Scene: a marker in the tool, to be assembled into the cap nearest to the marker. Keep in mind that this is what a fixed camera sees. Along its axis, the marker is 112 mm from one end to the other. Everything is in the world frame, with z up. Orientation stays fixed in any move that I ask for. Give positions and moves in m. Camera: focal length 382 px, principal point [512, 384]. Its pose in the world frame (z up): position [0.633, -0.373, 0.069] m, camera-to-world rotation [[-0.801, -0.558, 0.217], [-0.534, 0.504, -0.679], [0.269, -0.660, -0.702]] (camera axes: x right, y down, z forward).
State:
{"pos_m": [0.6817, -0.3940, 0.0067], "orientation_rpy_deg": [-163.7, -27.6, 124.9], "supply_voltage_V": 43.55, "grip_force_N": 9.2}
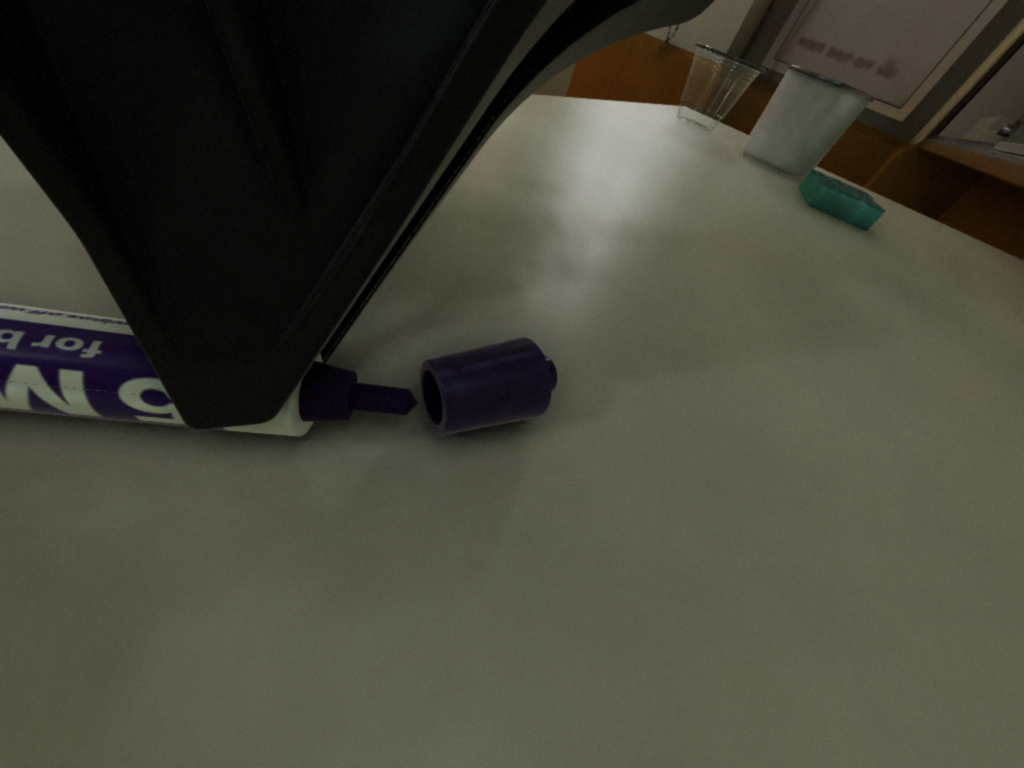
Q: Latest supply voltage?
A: 43.55 V

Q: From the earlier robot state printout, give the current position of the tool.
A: [0.6817, -0.3940, 0.0067]
